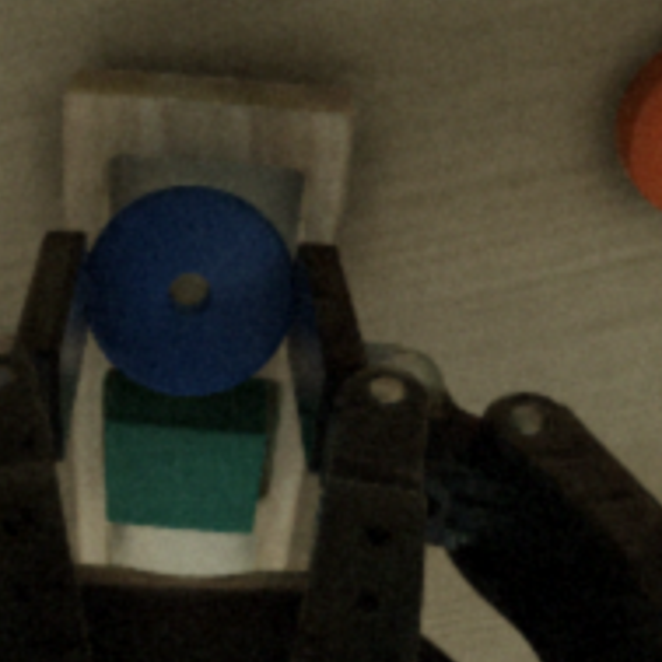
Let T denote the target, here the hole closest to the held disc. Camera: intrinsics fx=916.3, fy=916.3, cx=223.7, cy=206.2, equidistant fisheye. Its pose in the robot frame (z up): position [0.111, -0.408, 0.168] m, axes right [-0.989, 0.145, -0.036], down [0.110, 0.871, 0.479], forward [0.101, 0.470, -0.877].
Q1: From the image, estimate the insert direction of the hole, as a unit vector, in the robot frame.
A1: [0.00, 0.00, -1.00]
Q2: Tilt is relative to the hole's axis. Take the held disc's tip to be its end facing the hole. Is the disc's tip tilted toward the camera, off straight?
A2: No.
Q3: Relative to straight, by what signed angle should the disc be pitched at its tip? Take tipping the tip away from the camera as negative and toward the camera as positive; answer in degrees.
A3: +24°
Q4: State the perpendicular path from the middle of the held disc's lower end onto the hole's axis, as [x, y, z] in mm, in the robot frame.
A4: [-1.5, 0.6, 0.0]
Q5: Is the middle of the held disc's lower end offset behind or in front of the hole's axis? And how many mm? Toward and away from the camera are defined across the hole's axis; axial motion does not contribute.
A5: In front, 0.1 mm
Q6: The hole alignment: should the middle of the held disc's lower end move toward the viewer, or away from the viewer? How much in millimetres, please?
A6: Away, 0.1 mm
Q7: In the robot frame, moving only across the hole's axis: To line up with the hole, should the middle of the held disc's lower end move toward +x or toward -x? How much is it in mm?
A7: -x, 1.5 mm
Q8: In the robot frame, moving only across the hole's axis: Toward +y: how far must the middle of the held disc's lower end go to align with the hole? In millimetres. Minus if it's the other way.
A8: 0.6
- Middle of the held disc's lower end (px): (188, 284)
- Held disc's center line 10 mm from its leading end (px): (189, 293)
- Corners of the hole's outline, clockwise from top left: (101, 152), (313, 169), (291, 337), (101, 322)
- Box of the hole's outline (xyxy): [101, 152, 313, 337]
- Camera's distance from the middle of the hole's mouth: 18.0 cm
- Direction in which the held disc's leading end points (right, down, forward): [-0.06, -0.09, 0.99]
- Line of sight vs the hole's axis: 32°
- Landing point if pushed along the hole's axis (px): (193, 248)
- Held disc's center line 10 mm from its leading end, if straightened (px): (184, 315)
